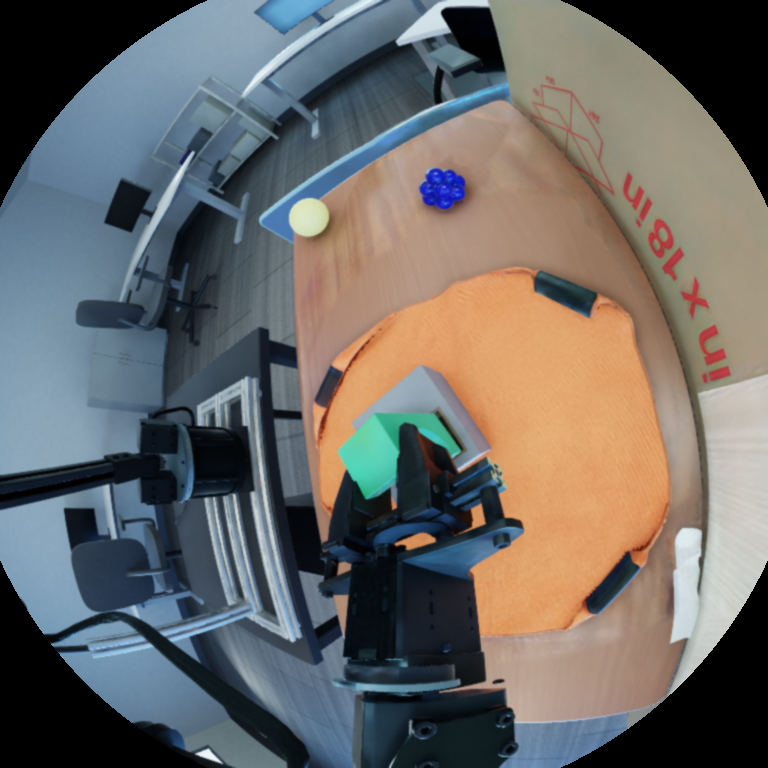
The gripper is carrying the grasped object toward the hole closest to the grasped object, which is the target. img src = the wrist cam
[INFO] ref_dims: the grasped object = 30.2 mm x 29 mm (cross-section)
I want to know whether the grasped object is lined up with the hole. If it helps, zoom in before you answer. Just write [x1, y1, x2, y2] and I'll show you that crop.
[340, 350, 490, 500]
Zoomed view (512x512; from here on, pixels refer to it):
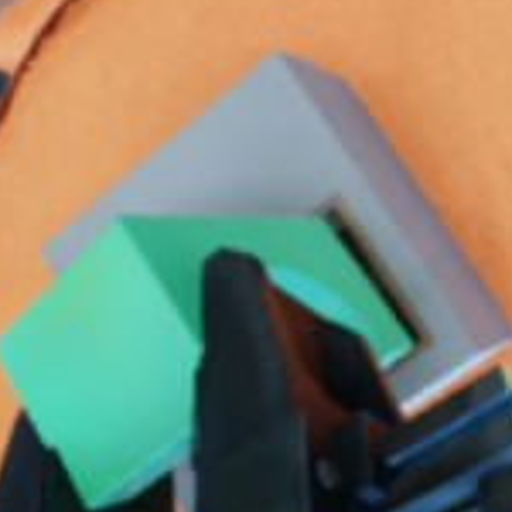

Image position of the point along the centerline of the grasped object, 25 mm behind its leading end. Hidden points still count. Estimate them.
(237, 344)

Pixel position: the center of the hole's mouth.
(312, 318)

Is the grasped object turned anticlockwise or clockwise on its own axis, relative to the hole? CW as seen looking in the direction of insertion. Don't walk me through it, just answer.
anticlockwise

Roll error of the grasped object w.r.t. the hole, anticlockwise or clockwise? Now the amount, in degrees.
4° anticlockwise

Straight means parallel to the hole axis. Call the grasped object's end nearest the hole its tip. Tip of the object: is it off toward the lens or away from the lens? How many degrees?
Toward the lens, 5°

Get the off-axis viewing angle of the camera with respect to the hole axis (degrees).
22

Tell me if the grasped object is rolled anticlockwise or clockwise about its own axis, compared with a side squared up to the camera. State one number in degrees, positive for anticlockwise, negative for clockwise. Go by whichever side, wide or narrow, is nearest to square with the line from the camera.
26

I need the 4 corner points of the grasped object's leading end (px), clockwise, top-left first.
(212, 314), (322, 215), (415, 344), (294, 439)

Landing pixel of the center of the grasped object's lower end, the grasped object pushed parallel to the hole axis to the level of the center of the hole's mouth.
(316, 328)

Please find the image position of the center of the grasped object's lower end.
(308, 329)

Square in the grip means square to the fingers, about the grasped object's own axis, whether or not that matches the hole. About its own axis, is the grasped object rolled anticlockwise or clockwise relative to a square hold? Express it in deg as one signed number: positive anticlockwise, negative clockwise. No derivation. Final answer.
6

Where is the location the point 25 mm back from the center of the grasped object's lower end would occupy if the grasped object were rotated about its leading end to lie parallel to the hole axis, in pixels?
(249, 340)

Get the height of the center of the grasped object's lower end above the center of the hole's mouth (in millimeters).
4

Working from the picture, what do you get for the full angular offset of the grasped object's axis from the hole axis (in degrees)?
5
